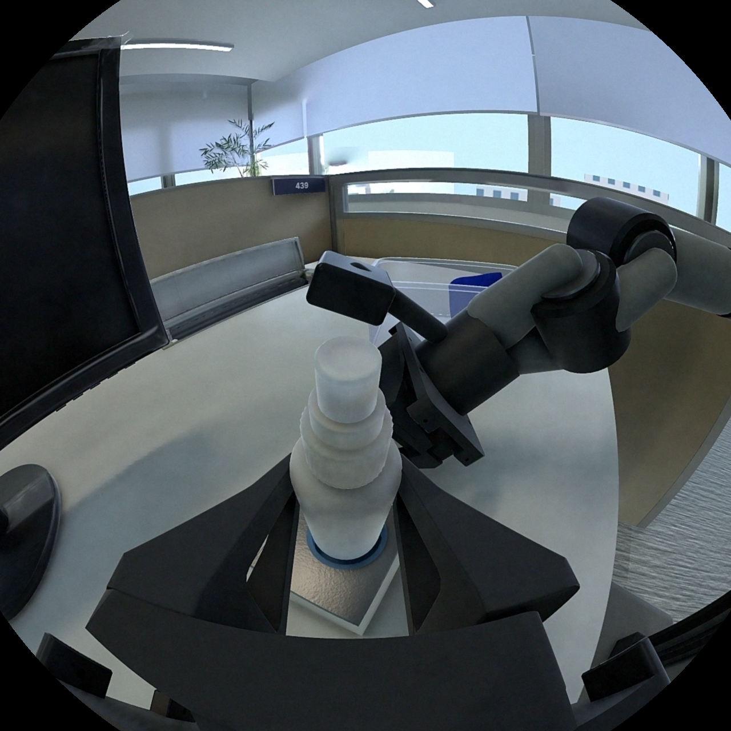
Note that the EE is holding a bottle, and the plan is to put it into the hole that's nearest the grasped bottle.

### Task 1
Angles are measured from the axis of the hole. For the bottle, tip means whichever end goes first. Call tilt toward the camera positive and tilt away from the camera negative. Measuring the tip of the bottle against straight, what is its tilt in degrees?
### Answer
-14°

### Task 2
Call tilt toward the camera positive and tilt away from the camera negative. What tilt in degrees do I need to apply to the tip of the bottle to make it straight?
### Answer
+14°

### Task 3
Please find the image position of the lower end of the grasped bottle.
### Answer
(345, 528)

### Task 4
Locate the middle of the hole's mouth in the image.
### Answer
(346, 532)

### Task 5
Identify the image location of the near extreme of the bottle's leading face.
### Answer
(351, 559)

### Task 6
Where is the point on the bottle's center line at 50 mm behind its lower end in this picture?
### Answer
(345, 495)

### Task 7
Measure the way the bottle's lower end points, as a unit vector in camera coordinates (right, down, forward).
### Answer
[-0.06, 0.72, 0.69]

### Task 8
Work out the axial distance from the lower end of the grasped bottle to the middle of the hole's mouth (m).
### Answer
0.006 m

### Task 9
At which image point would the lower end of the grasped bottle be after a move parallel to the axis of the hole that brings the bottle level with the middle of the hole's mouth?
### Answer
(346, 533)

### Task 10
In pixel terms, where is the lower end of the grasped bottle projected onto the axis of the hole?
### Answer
(345, 528)

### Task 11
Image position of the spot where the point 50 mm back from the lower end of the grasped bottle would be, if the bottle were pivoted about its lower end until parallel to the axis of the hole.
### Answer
(335, 471)
